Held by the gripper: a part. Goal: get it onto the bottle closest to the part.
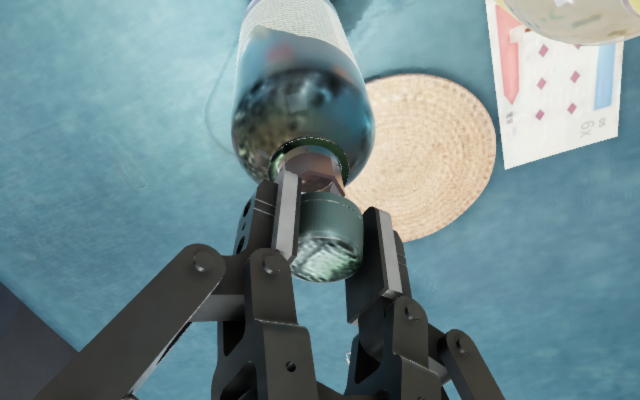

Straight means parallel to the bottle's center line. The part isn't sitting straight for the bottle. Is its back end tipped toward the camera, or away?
Away
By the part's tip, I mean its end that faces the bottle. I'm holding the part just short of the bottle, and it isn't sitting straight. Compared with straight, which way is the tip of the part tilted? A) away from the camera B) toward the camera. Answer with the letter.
B
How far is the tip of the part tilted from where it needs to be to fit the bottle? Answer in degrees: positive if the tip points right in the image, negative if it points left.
+9.7°
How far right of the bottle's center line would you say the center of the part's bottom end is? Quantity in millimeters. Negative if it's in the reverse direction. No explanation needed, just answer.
2
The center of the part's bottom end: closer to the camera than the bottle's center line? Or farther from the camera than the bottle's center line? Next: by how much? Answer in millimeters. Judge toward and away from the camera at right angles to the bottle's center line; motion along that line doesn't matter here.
Farther, 4 mm
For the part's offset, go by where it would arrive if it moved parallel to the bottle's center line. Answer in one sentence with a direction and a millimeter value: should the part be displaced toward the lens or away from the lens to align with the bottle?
It should be displaced 4 mm toward the lens.
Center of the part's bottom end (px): (321, 218)
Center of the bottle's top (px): (312, 198)
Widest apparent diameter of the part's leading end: 82 px
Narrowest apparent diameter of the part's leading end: 52 px
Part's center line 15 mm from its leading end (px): (319, 253)
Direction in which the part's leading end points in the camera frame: [0.06, -0.75, 0.66]
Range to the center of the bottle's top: 18.2 cm
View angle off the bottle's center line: 35.7 deg
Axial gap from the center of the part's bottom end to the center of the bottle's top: 8 mm
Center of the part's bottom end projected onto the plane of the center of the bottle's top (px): (320, 205)
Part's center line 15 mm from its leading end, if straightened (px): (325, 246)
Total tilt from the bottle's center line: 15.6 deg
